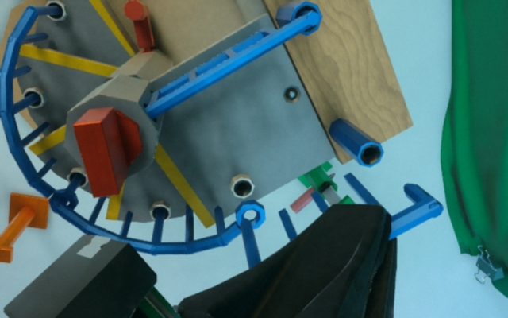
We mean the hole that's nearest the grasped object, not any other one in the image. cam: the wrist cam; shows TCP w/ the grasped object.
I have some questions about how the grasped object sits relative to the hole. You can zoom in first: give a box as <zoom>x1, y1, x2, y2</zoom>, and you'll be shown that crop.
<zoom>190, 170, 290, 270</zoom>
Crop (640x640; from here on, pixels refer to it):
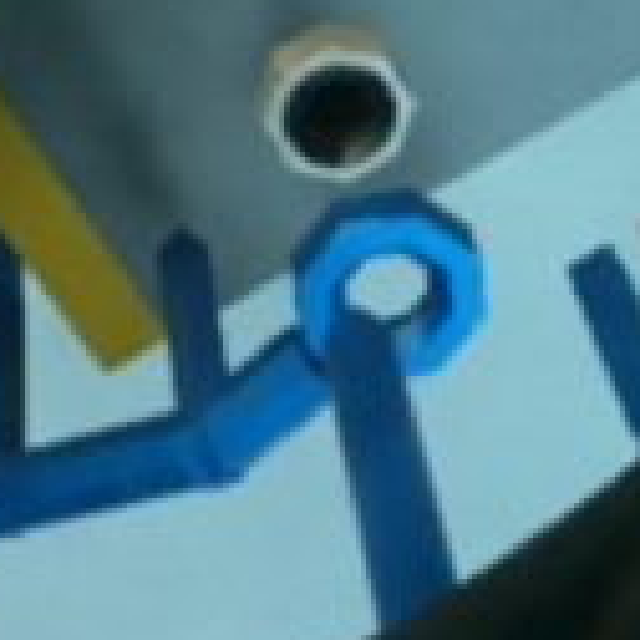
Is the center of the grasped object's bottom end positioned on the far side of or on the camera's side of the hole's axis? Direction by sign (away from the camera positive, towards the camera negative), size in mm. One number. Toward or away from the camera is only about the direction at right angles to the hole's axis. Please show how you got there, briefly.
Leading end at (353, 320), hole at (391, 300)
Gap along the axis ≈ 7.1 mm
Pushed straight in, it lands at (341, 275)
Its miss has a component of 37.5 px towards the camera
Scale that way ≈ 10.11 px/mm
Offset = 37.5 / 10.11 = 3.7 mm
Final answer: -3.7
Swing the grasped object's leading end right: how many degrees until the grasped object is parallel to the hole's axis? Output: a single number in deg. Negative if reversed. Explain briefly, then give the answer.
Leading end at (353, 320)
30 mm back along its center line: (405, 548)
If it were straight, that would be at (411, 548)
The difference has a component of 5.4 px left
At about 14.39 px/mm, that's 5.4 / 14.39 = 0.4 mm
Its back end leans asin(0.4 / 30) = 1° that way, so its leading end points right
Final answer: -1
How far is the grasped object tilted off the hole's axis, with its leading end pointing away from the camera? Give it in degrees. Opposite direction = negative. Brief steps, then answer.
Leading end at (353, 320)
30 mm back along its center line: (405, 548)
If it were straight, that would be at (411, 548)
The difference has a component of 1.5 px towards the camera
At about 11.62 px/mm, that's 1.5 / 11.62 = 0.1 mm
Its back end leans asin(0.1 / 30) = 0° that way
Final answer: 0
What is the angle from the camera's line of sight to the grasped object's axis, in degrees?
33
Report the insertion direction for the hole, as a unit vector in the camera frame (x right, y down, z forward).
[-0.16, -0.38, 0.91]
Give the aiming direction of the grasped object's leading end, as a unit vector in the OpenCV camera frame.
[-0.15, -0.38, 0.91]
